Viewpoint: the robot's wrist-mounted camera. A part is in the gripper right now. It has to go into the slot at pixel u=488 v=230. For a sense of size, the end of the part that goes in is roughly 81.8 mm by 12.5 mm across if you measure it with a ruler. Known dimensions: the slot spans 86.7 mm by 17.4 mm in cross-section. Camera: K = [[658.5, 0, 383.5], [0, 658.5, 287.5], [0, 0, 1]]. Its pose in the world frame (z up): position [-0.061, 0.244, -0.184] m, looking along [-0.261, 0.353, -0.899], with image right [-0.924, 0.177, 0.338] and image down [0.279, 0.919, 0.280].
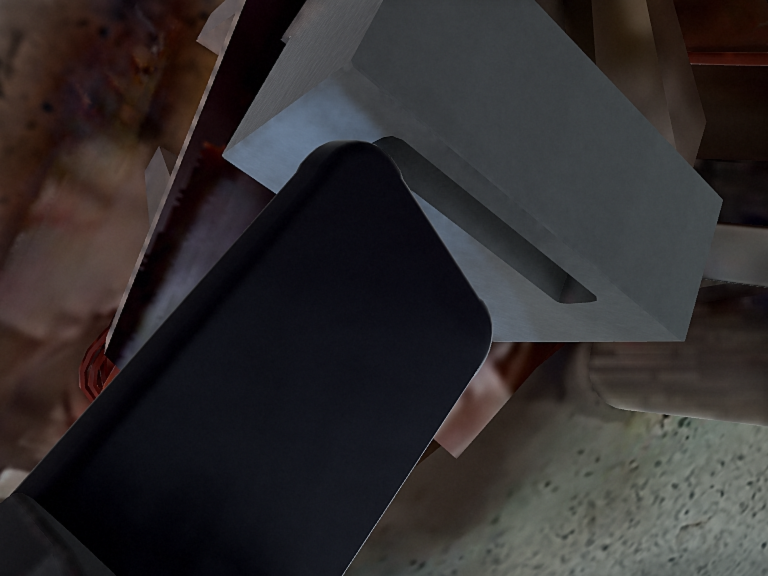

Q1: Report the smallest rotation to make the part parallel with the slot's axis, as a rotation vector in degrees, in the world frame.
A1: [0, -6, 11]
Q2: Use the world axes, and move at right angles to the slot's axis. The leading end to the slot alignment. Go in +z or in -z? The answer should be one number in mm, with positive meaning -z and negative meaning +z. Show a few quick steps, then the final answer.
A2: Move right ≈ 13.4 mm, along [-0.72, 0.49, 0.49]
Move away from the camera ≈ 12.2 mm, along [-0.10, 0.62, -0.78]
z: 13.4 × 0.49 + 12.2 × -0.78 = -3.0 mm
Final answer: +3.0
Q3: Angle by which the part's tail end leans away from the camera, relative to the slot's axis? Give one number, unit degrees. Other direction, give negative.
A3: -2
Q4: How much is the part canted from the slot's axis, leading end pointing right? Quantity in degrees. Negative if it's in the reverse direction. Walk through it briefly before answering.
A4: Leading end at [432, 237]
50 mm back along its center line: [319, 386]
If it were straight, that would be at [357, 409]
The difference has a component of 43.4 px left
At about 4.11 px/mm, that's 43.4 / 4.11 = 10.6 mm
Its tail end leans asin(10.6 / 50) = 12° that way, so its leading end points right
Final answer: +12
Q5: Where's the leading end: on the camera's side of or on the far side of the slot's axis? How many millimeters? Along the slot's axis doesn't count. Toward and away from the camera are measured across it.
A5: Camera's side, 12.2 mm
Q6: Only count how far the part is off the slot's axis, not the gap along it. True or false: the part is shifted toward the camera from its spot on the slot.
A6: True
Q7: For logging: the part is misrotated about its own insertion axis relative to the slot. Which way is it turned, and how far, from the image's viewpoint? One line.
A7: clockwise 16 degrees
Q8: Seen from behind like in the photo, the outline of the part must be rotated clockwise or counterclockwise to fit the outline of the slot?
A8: counterclockwise
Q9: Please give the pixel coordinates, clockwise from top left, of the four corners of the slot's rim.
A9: [358, 149], [393, 132], [602, 301], [559, 304]
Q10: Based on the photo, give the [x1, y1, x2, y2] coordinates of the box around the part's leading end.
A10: [354, 139, 497, 318]
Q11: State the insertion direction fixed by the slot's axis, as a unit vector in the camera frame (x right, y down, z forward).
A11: [0.39, -0.86, 0.32]
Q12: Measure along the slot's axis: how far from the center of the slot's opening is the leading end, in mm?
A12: 14.3 mm
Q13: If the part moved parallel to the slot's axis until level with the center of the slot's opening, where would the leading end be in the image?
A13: [451, 193]
